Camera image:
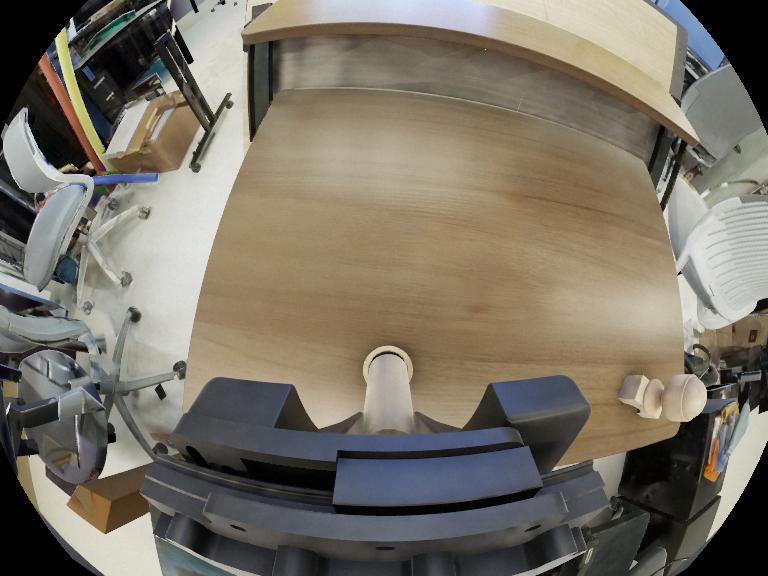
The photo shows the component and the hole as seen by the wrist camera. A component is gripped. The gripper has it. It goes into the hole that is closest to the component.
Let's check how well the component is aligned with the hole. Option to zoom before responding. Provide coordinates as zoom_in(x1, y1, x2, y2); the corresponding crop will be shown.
zoom_in(290, 250, 470, 430)
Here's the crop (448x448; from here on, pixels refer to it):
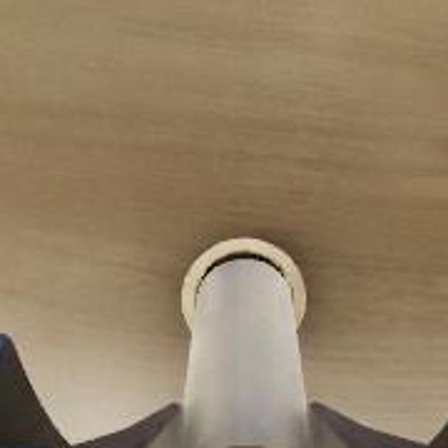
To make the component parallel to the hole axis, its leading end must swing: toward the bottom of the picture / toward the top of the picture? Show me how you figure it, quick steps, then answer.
Leading end at (244, 300)
50 mm back along its center line: (245, 392)
If it were straight, that would be at (248, 306)
The difference has a component of 87.9 px toward the bottom of the picture
At about 3.99 px/mm, that's 87.9 / 3.99 = 22.0 mm
Its rear end leans asin(22.0 / 50) = 26° that way, so its leading end points toward the top of the picture
Answer: Down
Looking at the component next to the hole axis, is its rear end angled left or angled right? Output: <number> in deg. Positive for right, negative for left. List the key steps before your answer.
Leading end at (244, 300)
50 mm back along its center line: (245, 392)
If it were straight, that would be at (248, 306)
The difference has a component of 2.8 px left
At about 4.1 px/mm, that's 2.8 / 4.1 = 0.7 mm
Its rear end leans asin(0.7 / 50) = 1° that way, so its leading end points right
Answer: -1
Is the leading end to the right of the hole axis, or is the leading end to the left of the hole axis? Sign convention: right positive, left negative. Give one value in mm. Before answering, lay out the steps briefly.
Leading end at (244, 300), hole at (244, 299)
Gap along the axis ≈ 10.4 mm
Pushed straight in, it lands at (243, 299)
Its miss has a component of 0.4 px left
Scale that way ≈ 3.07 px/mm
Offset = 0.4 / 3.07 = 0.1 mm
Answer: -0.1
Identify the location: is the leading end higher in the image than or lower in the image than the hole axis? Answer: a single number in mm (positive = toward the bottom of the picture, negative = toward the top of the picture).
+0.1
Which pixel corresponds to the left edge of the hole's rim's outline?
(193, 299)
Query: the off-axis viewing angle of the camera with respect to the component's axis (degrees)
28°
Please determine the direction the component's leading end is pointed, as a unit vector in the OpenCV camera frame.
[0.01, -0.19, 0.98]
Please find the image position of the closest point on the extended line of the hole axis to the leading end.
(244, 300)
